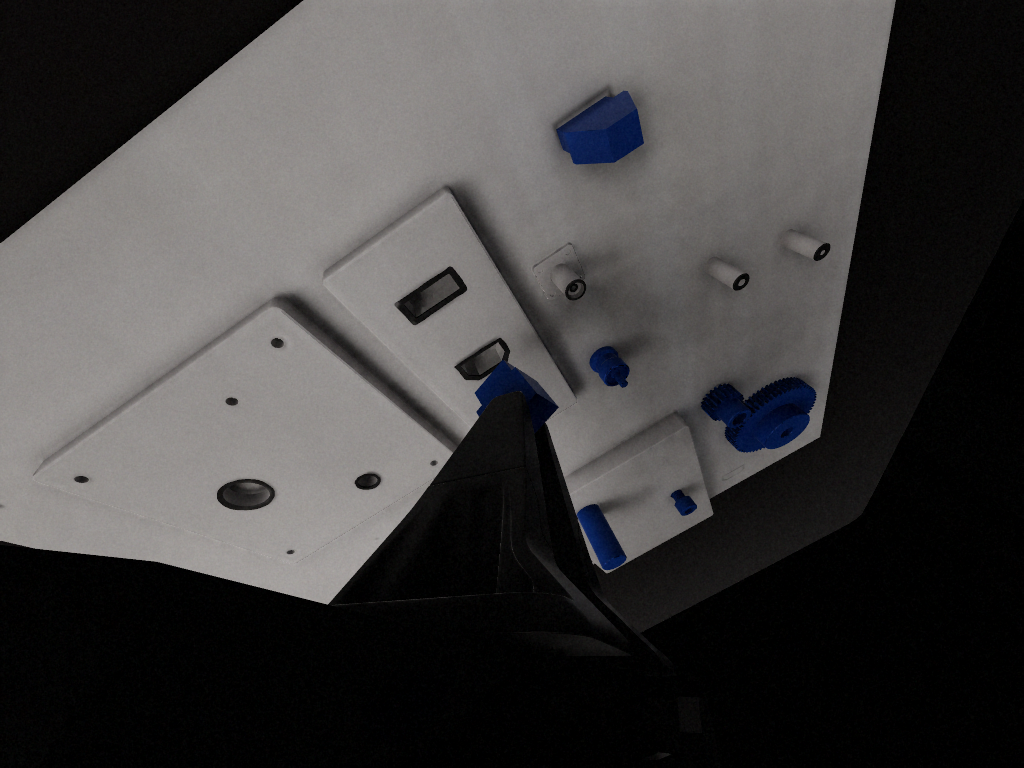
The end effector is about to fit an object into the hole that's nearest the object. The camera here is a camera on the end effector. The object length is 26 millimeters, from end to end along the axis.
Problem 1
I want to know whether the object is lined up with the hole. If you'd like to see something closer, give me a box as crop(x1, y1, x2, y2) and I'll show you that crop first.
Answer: crop(440, 310, 560, 430)
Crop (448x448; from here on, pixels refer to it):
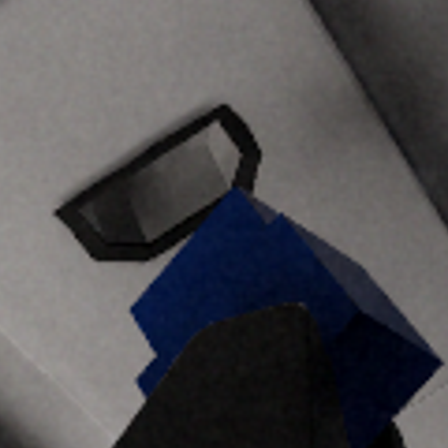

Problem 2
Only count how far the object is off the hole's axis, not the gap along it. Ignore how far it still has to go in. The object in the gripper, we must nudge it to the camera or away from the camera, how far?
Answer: Away from the camera, 5.7 mm.

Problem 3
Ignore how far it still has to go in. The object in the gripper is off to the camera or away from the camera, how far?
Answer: To the camera, 5.7 mm.

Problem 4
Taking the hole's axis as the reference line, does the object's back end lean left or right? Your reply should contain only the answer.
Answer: right

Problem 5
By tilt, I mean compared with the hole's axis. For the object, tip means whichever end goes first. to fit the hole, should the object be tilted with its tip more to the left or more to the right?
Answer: right
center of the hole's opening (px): (168, 194)
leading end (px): (209, 264)
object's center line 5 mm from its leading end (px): (229, 292)
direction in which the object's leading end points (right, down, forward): [-0.41, -0.55, 0.73]
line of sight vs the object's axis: 41°
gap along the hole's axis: 19.9 mm
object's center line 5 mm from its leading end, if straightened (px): (223, 296)
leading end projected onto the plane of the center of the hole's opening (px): (159, 153)
